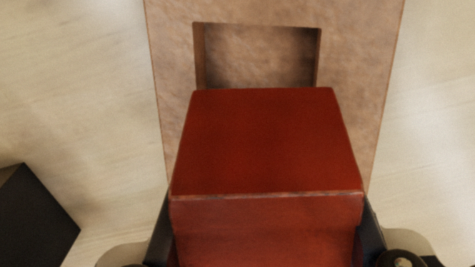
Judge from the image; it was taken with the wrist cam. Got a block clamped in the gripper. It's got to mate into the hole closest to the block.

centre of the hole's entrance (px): [255, 80]
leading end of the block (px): [263, 141]
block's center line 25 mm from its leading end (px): [264, 189]
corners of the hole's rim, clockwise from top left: [191, 21], [321, 28], [312, 131], [199, 125]
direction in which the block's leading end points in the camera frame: [-0.06, -0.50, 0.87]
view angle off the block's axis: 39°
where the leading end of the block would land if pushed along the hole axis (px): [268, 105]
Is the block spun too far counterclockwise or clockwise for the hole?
Counterclockwise
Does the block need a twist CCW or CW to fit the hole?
It needs a 2° twist CW.
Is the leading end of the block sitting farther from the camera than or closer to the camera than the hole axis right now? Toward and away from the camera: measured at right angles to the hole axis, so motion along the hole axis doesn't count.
farther
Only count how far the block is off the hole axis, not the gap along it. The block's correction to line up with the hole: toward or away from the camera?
Toward
